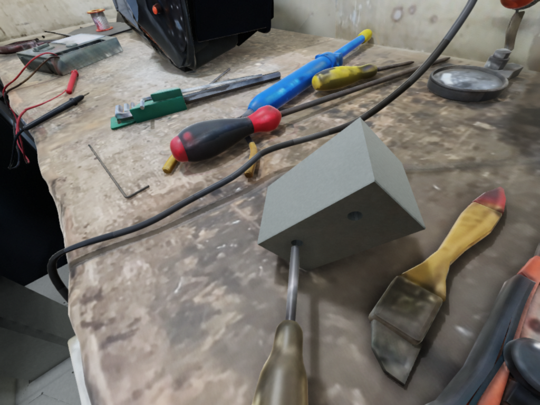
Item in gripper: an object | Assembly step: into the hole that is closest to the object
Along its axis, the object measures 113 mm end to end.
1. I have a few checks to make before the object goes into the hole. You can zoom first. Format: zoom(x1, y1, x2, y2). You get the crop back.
zoom(250, 210, 350, 310)
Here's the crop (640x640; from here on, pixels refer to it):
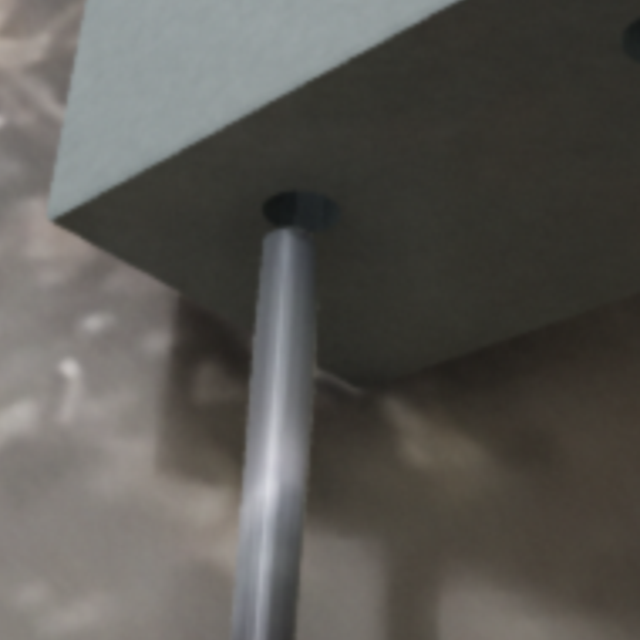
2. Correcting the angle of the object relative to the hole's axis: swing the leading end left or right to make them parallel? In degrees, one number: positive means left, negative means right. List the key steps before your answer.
Leading end at x=291, y=235
20 mm back along its center line: x=277, y=465
If it were straight, that would be at x=275, y=474
The difference has a component of 1.5 px right
At about 13.93 px/mm, that's 1.5 / 13.93 = 0.1 mm
Its tail end leans asin(0.1 / 20) = 0° that way
So: 0
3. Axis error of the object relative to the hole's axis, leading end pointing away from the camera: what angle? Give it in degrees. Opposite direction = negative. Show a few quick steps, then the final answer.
If it were straight, the object would be seen about 59° from end-on
It's seen about 55° from end-on
Its tail end leans 59 - 55 = 4° closer to the camera, so its leading end points farther from the camera
So: 4
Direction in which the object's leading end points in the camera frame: [0.12, -0.70, 0.71]
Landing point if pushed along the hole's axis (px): x=293, y=207
